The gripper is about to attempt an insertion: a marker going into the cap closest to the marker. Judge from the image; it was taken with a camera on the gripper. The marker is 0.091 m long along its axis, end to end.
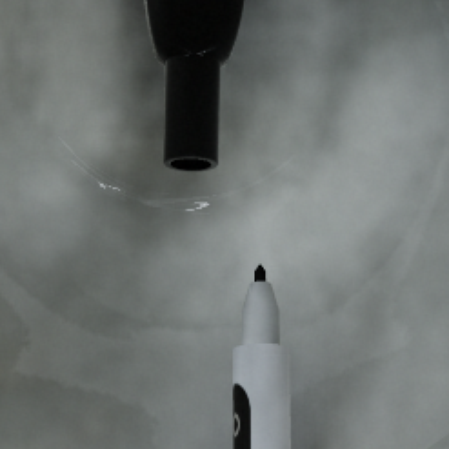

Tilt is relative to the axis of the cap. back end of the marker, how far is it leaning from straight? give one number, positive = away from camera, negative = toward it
-7°
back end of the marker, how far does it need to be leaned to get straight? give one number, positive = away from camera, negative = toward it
+7°
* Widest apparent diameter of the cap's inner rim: 41 px
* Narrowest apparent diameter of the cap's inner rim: 12 px
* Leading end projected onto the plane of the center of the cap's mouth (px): (262, 164)
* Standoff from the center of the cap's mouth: 17.8 mm
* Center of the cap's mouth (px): (190, 164)
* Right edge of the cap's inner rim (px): (211, 164)
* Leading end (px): (260, 262)
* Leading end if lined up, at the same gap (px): (188, 262)
